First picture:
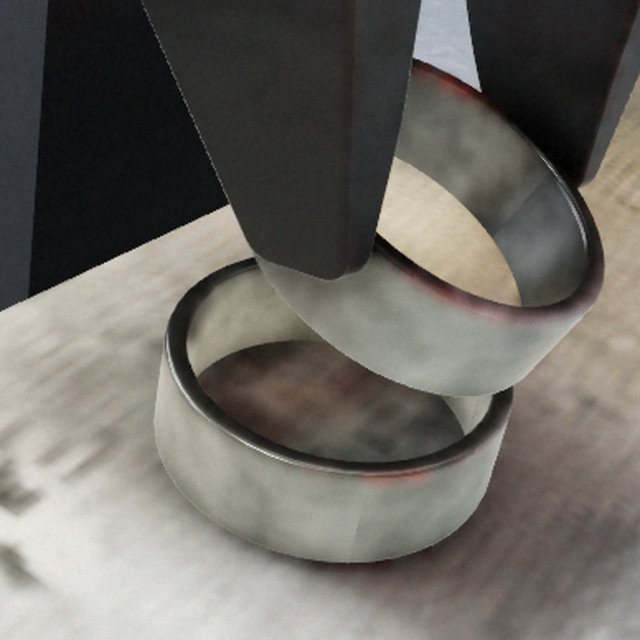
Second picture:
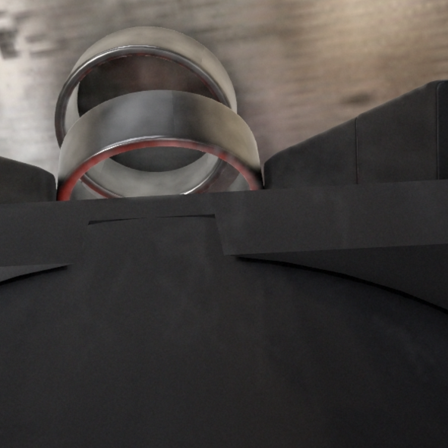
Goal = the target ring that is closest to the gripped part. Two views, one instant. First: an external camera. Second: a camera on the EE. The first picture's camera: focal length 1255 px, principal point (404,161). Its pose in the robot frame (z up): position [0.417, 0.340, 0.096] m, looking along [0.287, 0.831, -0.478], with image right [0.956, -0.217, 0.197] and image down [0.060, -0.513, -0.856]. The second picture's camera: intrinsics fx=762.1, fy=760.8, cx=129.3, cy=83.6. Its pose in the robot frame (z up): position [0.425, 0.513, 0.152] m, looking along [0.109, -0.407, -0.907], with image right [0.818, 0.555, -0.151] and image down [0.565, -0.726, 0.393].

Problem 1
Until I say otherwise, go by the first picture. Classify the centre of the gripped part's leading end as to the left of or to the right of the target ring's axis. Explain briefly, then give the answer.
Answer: Leading end at (393,250), target ring at (343,349)
Gap along the axis ≈ 11.5 mm
Pushed straight on, it lands at (373,335)
Its miss has a component of 26.1 px to the right
Scale that way ≈ 9.19 px/mm
Offset = 26.1 / 9.19 = 2.8 mm
Final answer: Right
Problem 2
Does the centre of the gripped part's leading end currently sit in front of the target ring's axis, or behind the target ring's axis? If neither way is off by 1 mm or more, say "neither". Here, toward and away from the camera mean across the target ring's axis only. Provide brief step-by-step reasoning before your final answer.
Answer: The first picture: leading end at (393,250), target ring at (343,349)
The second picture: leading end at (158,159), target ring at (142,131)
Let g be the gap along the axis, d the offset away from the first picture's camera, and s the offset to the right in the first picture
s ≈ 2.8 mm
In the first picture it looks 11.3 mm out along the axis: 0.79 g + 0.61 d - 0.01 s = 11.3
In the second picture it looks 4.5 mm out along the axis: 0.47 g - 0.69 d + 0.55 s = 4.5
Solving: g = 11.6 mm, d = 3.6 mm
Final answer: Behind
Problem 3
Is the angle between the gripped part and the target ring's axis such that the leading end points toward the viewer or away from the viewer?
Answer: Away
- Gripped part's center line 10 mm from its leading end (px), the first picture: (444,186)
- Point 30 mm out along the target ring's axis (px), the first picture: (397,104)
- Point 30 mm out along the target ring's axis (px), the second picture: (119,209)
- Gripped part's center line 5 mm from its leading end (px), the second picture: (159,179)
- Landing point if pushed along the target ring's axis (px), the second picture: (164,133)
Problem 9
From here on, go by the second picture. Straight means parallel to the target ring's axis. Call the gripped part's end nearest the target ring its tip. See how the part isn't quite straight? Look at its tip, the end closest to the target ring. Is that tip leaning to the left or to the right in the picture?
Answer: Left
